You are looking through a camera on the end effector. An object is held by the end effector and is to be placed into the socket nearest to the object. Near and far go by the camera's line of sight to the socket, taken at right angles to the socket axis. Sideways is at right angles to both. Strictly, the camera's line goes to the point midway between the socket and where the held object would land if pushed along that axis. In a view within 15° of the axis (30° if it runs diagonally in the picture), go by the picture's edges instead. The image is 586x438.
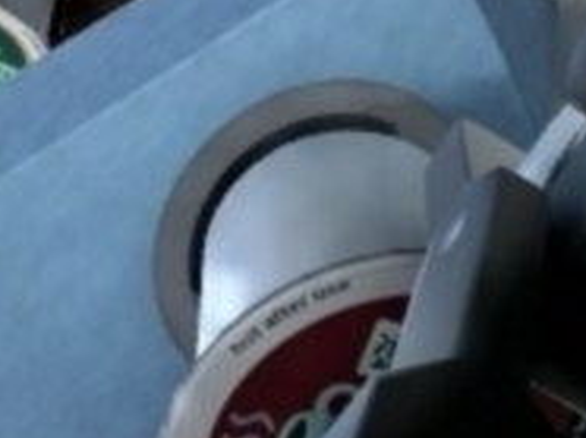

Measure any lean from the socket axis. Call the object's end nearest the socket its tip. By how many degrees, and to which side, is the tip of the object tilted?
11.5° to the right
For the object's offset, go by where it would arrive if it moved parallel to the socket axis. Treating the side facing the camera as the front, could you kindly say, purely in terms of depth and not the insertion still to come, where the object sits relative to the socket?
In front of it
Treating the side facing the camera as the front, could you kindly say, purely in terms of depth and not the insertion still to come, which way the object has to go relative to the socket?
Toward the back
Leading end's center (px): [341, 251]
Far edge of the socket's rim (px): [400, 338]
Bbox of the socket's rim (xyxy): [188, 114, 457, 375]
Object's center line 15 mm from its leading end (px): [359, 312]
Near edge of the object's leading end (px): [264, 151]
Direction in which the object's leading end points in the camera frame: [-0.15, -0.38, 0.91]
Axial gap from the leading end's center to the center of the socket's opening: 7.1 mm
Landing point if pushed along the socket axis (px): [322, 228]
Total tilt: 12.3°
